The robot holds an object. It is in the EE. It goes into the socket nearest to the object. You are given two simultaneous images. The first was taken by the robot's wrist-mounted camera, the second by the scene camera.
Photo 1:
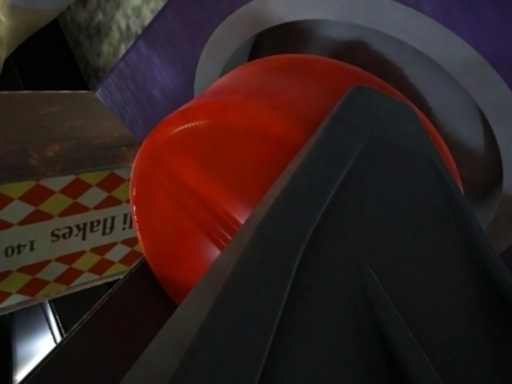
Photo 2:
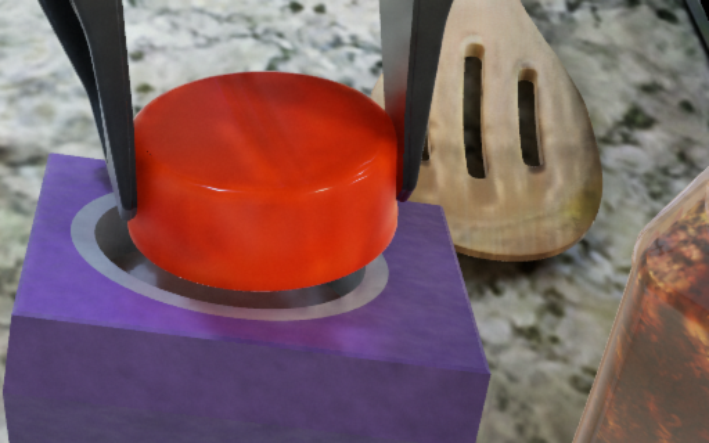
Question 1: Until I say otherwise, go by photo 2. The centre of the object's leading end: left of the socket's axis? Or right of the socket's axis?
Right

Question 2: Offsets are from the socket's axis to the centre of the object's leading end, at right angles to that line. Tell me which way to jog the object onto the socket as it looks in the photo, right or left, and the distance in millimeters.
Left, 5.7 millimeters

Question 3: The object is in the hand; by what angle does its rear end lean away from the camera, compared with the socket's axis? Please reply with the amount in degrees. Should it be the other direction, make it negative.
-9

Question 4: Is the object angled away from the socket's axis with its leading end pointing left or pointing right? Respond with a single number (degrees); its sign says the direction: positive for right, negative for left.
9

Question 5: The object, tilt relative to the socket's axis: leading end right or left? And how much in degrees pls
Right, 9°

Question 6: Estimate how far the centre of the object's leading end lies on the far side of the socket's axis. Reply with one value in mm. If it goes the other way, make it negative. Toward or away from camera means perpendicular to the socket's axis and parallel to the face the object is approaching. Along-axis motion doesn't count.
2.1

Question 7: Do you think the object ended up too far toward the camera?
No
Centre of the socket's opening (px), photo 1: x=339, y=161
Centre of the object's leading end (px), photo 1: x=310, y=197
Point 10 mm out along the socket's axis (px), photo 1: x=318, y=195
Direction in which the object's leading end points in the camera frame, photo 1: [0.47, -0.50, 0.73]
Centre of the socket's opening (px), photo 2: x=231, y=247
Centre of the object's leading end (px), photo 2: x=263, y=219
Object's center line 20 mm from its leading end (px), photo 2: x=262, y=136
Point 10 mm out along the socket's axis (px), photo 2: x=238, y=204
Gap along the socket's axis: 6.6 mm
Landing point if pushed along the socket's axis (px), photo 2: x=258, y=247
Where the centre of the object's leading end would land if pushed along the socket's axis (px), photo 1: x=323, y=176
